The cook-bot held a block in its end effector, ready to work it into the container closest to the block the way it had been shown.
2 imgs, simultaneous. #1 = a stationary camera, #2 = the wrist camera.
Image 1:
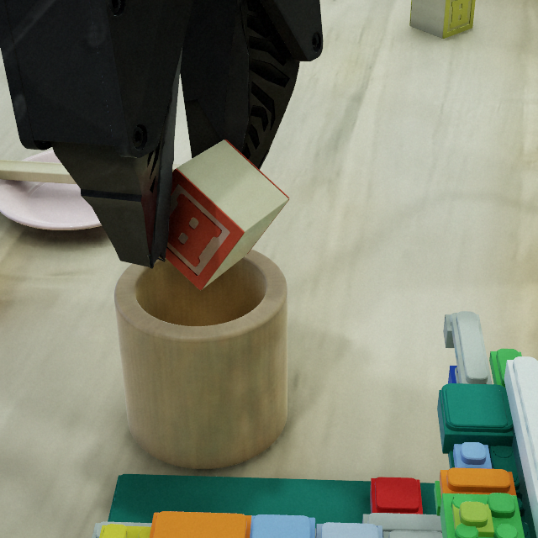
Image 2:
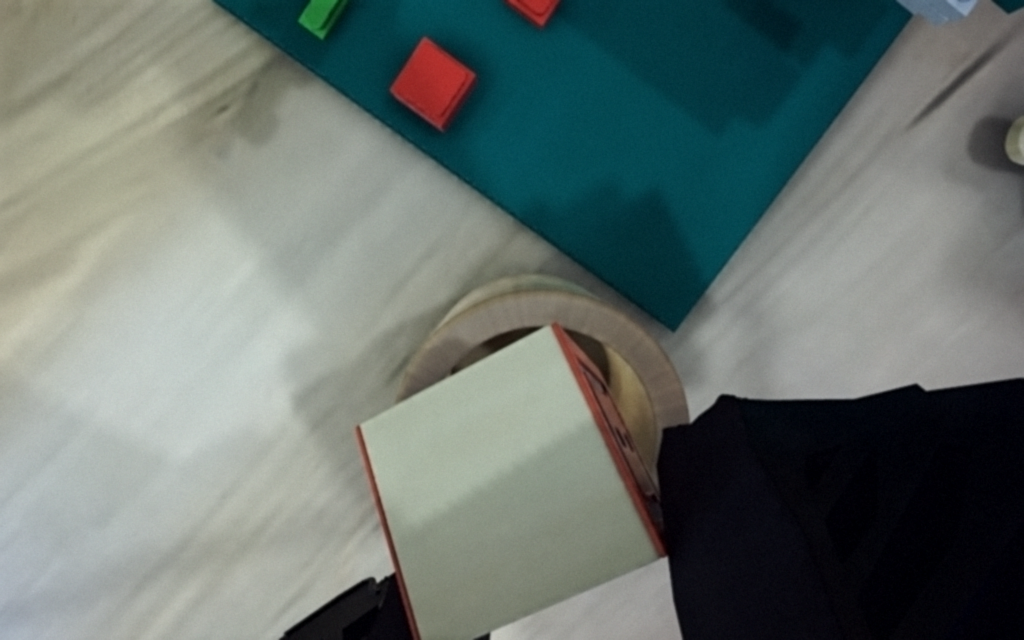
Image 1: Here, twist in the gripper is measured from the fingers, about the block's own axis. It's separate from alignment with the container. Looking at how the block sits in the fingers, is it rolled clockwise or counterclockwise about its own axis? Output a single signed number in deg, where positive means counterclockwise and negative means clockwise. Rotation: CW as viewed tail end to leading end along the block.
0

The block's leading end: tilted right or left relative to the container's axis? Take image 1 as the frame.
Left

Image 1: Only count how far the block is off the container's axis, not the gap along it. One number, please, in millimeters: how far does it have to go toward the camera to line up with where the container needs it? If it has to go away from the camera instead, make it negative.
+1.2 mm

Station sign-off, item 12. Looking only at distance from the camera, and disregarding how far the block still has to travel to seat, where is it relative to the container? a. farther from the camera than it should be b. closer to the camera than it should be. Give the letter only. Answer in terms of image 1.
a

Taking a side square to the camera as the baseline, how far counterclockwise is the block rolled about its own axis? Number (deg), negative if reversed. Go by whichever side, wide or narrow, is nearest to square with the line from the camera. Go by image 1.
-12

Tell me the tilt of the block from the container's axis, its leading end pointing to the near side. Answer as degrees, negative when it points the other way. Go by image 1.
-14
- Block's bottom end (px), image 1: (192, 242)
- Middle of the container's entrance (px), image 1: (200, 285)
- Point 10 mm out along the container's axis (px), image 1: (199, 261)
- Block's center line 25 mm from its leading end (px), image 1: (228, 191)
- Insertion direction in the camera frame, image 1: [0.01, 0.83, 0.56]
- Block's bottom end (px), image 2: (554, 487)
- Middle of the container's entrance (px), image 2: (541, 440)
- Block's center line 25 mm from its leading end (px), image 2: (502, 483)
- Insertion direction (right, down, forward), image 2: [-0.01, -0.13, 0.99]
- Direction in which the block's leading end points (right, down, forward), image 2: [0.33, 0.29, 0.90]
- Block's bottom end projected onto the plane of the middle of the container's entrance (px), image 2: (547, 450)
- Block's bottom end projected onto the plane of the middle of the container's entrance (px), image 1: (195, 284)
